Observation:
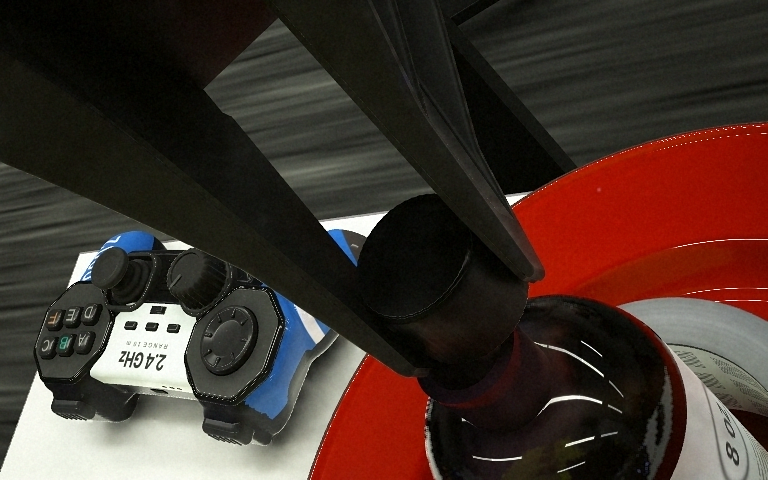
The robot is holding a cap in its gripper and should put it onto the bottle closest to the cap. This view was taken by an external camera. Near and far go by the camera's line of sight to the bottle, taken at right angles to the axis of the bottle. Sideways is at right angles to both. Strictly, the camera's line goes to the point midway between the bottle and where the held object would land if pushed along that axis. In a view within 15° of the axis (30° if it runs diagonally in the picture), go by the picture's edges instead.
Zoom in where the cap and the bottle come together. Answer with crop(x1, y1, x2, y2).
crop(350, 170, 640, 460)
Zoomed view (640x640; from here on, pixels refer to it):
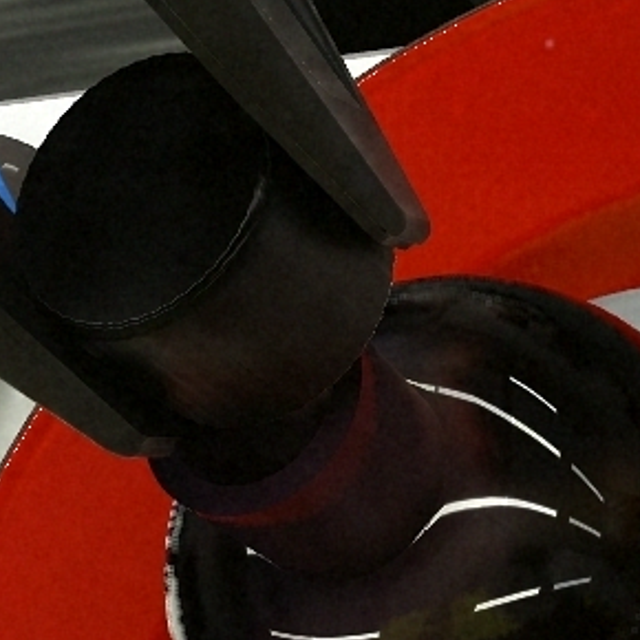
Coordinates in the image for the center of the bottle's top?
[249, 397]
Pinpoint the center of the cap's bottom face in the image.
[262, 286]
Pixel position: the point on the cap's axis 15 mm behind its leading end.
[170, 218]
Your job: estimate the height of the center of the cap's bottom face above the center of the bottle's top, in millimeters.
4
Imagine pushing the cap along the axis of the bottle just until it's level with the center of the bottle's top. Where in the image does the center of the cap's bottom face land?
[283, 305]
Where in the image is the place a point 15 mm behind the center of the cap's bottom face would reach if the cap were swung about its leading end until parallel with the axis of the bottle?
[173, 209]
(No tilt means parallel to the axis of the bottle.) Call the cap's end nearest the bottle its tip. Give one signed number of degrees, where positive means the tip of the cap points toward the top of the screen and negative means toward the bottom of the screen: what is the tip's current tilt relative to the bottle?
3.0
